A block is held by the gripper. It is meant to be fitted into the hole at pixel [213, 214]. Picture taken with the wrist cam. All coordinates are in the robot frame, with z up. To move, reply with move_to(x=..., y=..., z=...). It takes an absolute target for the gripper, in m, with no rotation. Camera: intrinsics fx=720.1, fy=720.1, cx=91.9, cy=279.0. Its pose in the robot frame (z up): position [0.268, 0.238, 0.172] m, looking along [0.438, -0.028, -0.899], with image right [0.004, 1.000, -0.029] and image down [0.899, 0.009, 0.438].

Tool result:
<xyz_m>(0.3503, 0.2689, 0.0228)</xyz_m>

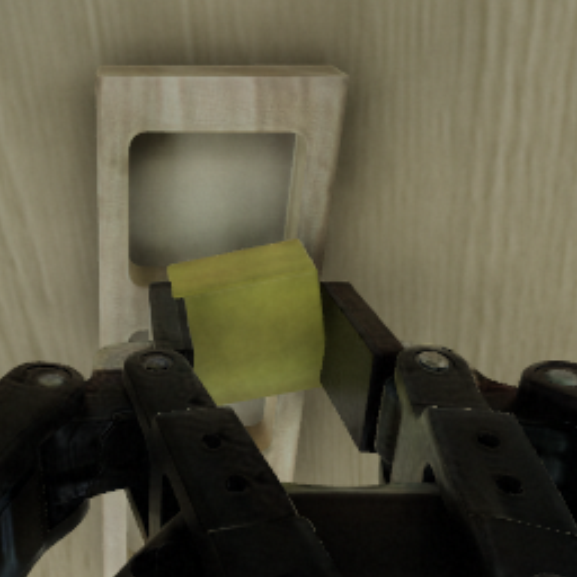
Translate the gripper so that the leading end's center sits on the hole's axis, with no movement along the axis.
move_to(x=0.3276, y=0.2609, z=0.0228)
